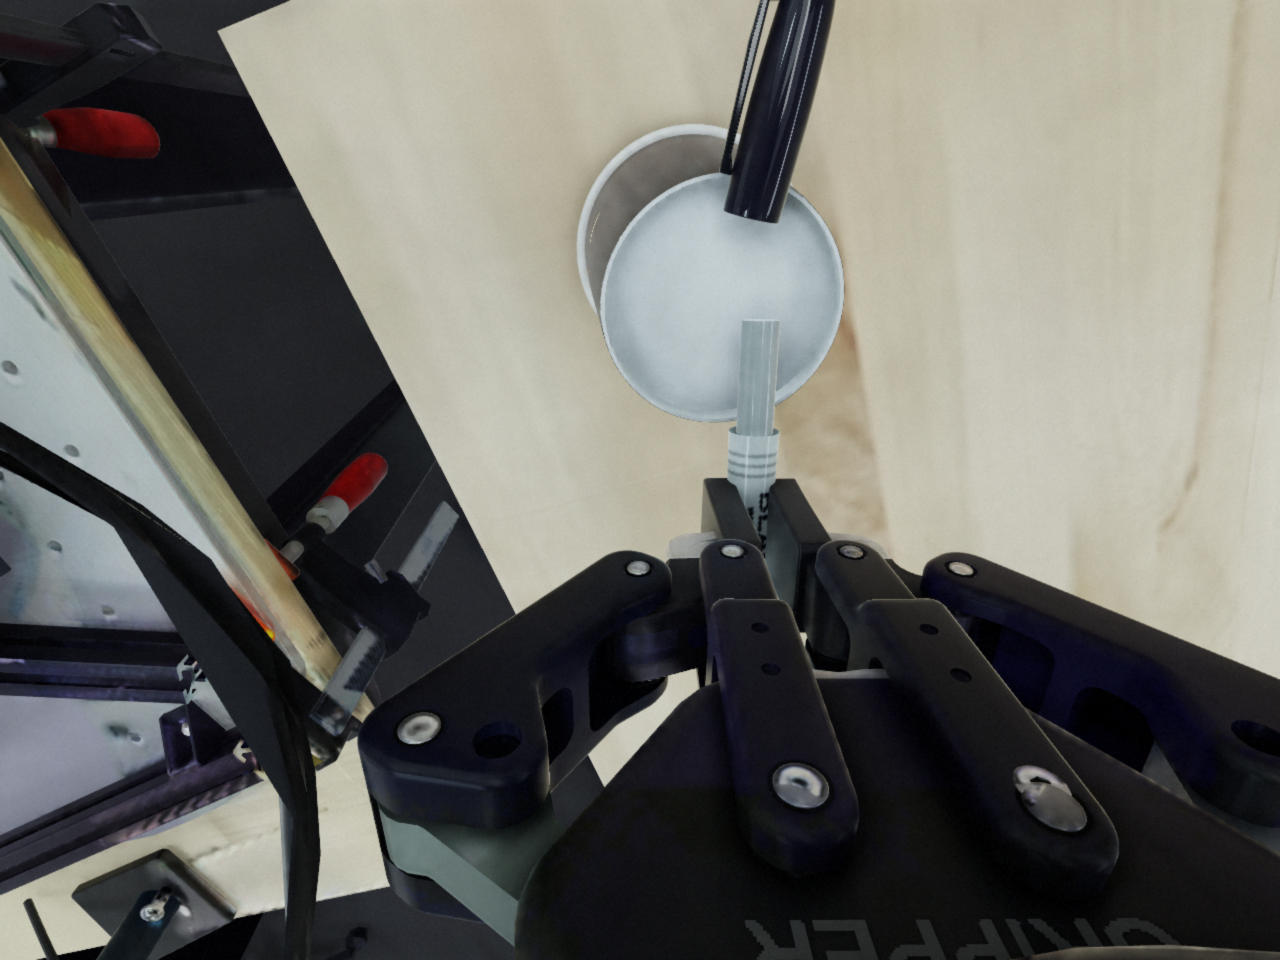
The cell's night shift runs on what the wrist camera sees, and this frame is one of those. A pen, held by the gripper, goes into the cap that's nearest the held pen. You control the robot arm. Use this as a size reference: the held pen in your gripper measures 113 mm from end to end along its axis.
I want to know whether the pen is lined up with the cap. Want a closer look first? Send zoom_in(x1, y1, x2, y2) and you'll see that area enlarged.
zoom_in(580, 170, 910, 500)
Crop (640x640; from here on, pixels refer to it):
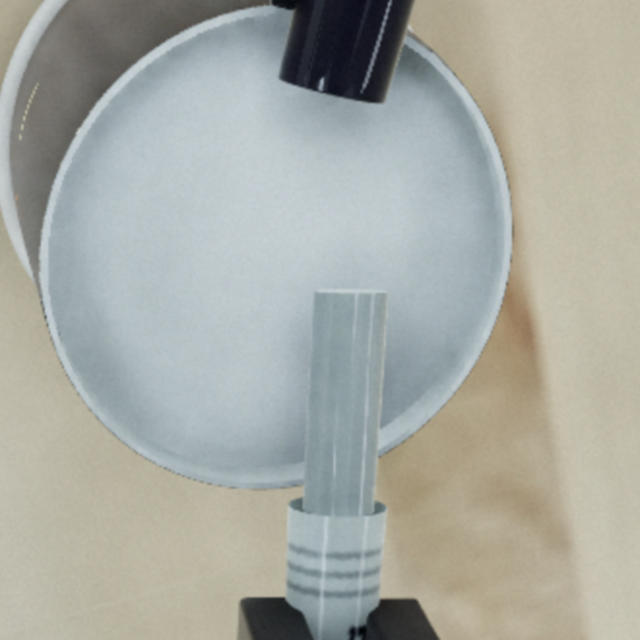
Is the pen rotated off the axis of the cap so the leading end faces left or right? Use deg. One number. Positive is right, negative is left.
-13
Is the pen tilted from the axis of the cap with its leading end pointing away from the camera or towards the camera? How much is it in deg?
away, 8°
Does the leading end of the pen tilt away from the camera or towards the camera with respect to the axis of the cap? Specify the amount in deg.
away, 8°
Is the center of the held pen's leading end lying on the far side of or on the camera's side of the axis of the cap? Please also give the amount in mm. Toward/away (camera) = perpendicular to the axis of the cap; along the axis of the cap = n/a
Can't tell exactly from this view: probably between 9 mm to the camera's side and 6 mm to the far side. I'd look again from closer, or from another side.
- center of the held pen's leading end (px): [350, 291]
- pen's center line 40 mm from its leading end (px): [332, 607]
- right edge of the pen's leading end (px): [388, 291]
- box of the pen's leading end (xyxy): [313, 288, 388, 293]
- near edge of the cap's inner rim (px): [328, 94]
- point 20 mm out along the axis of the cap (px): [284, 264]
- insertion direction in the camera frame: [0.20, -0.87, -0.45]
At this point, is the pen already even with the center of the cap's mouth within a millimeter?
no
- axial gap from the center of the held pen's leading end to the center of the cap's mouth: 21 mm
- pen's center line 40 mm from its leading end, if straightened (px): [265, 581]
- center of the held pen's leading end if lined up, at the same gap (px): [283, 270]
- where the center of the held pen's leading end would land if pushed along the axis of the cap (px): [403, 110]
